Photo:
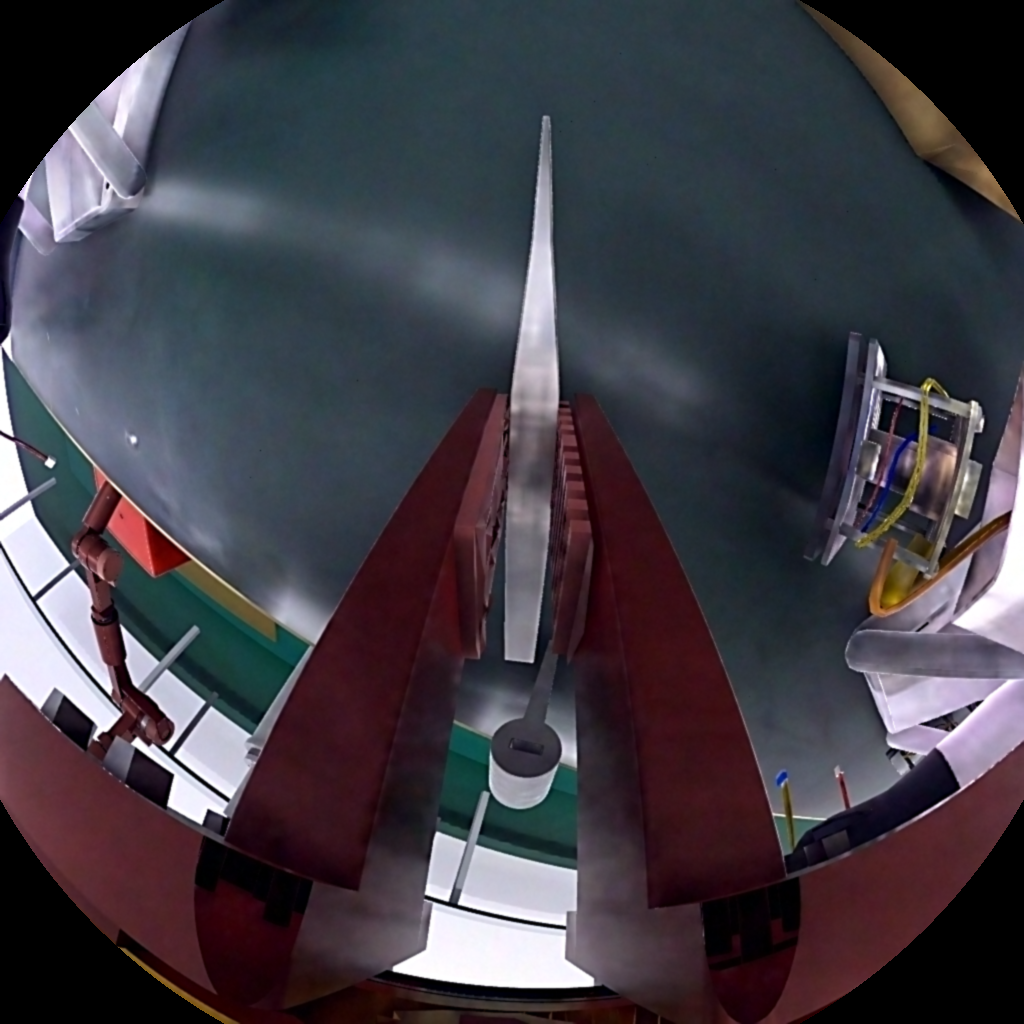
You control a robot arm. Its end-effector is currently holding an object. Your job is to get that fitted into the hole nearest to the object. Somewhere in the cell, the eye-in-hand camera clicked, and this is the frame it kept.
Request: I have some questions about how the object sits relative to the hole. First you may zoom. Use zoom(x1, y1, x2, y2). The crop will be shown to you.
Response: zoom(410, 560, 640, 790)
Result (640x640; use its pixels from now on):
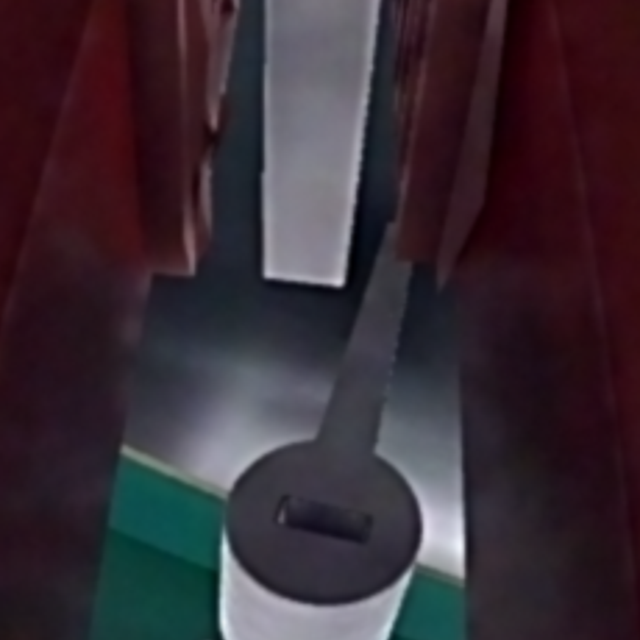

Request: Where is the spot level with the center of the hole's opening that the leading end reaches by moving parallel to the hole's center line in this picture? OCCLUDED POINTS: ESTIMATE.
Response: (286, 440)

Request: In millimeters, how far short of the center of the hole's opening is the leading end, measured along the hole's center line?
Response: 34.1 mm

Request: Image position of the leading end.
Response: (304, 274)

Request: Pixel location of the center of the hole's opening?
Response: (323, 519)

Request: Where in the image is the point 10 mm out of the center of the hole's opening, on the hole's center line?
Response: (331, 481)

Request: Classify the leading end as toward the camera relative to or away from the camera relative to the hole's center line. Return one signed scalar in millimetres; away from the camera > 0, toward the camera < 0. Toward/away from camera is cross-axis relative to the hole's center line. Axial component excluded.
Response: 10.8

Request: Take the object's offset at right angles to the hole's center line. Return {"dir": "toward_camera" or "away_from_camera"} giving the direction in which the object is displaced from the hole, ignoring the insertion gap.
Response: {"dir": "away_from_camera"}

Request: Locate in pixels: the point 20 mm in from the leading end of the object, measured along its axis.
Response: (314, 148)

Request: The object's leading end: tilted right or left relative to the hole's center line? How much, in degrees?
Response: 0.5° right

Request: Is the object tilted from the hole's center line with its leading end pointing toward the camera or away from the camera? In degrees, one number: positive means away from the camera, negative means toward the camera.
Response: 4.3

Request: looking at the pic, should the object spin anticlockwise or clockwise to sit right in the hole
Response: clockwise

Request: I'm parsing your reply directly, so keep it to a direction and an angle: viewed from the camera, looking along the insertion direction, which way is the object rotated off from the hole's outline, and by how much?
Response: counterclockwise 7.7°

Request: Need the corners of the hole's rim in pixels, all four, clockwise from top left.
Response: (286, 496), (369, 516), (362, 542), (277, 522)
